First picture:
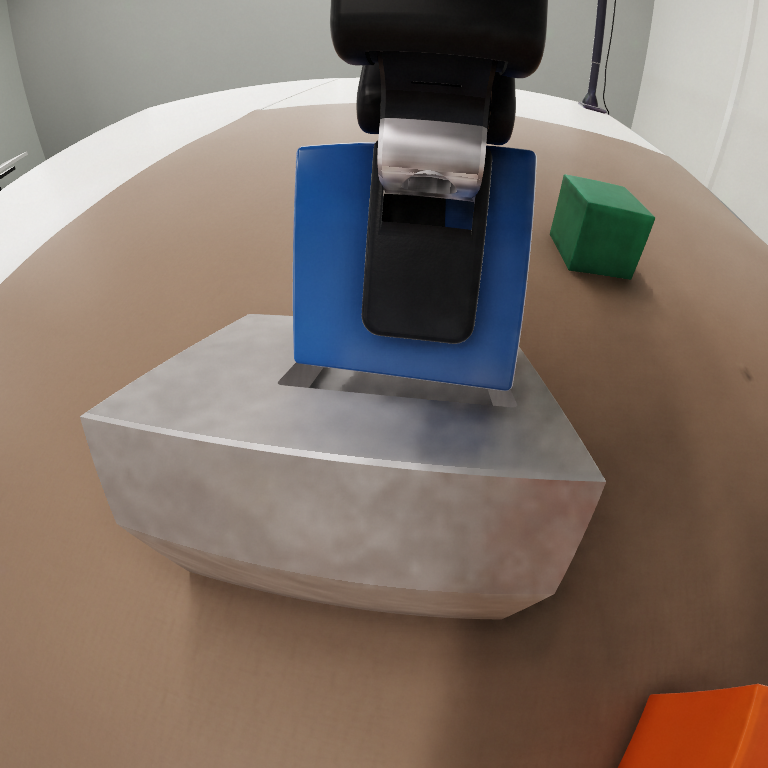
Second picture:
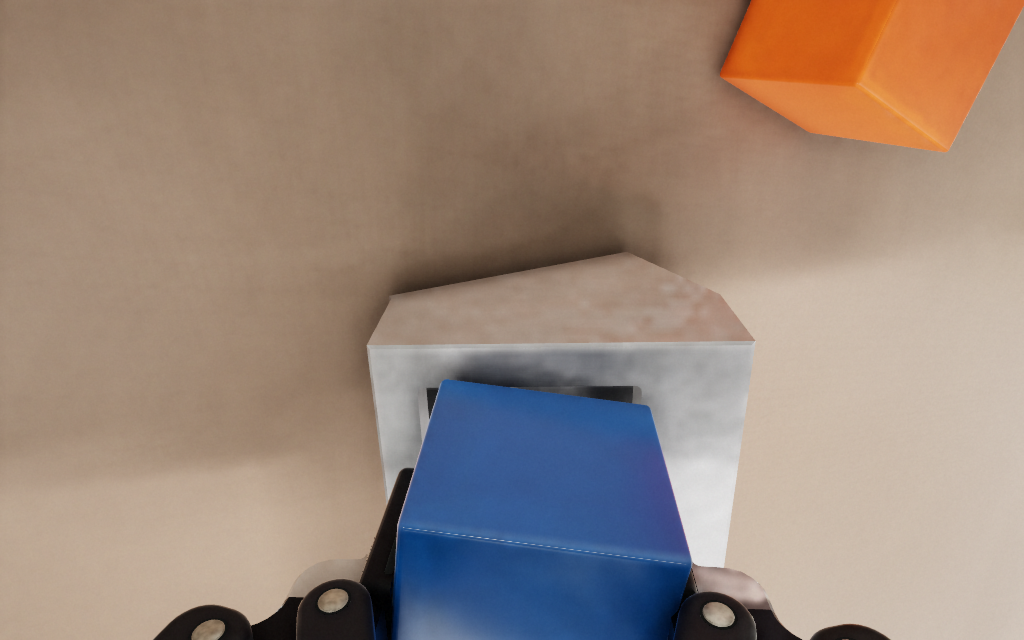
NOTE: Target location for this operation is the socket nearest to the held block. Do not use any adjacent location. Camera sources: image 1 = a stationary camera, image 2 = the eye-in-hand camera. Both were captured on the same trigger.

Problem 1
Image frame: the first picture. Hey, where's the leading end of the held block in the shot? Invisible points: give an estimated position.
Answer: (416, 348)

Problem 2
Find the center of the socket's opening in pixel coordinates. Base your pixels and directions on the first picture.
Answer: (403, 356)

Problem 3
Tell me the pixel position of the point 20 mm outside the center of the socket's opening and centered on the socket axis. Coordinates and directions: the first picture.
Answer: (408, 283)

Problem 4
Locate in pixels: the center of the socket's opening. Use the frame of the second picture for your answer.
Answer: (530, 479)

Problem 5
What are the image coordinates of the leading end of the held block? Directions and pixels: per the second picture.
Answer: (532, 474)

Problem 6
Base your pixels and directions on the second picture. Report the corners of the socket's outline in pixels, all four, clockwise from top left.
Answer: (416, 387), (642, 385), (630, 560), (433, 560)

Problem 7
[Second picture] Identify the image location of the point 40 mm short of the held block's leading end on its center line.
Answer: (528, 606)

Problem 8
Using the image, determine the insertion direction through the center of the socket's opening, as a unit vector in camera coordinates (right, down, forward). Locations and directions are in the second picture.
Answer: [0.02, -0.40, 0.92]

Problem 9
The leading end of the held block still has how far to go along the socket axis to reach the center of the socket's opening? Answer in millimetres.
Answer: 2.7 mm

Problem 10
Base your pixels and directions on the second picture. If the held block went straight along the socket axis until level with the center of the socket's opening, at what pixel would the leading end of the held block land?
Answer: (532, 468)

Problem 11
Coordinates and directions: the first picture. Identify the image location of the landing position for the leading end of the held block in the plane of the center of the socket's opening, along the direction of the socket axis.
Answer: (415, 358)

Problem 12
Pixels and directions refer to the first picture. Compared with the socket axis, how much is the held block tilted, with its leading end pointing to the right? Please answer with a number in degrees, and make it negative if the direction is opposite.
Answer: 1

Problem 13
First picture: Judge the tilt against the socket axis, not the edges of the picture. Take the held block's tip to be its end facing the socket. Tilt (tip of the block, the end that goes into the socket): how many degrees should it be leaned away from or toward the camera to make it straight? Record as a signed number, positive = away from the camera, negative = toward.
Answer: 2°

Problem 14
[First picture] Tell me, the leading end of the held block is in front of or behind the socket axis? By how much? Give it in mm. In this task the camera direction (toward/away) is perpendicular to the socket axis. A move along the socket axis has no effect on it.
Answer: in front, 0.7 mm

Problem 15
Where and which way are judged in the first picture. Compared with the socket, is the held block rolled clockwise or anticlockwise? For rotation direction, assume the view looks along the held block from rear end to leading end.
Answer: clockwise

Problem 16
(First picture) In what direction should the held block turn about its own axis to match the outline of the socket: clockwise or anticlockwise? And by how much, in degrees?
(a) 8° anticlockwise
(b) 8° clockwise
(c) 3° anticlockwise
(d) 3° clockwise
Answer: a

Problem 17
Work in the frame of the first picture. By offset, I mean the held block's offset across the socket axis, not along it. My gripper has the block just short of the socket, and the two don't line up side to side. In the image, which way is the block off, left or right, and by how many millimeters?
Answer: Right, 3.3 mm

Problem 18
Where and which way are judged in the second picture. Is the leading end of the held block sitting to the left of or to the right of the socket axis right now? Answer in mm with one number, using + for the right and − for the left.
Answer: 0.6
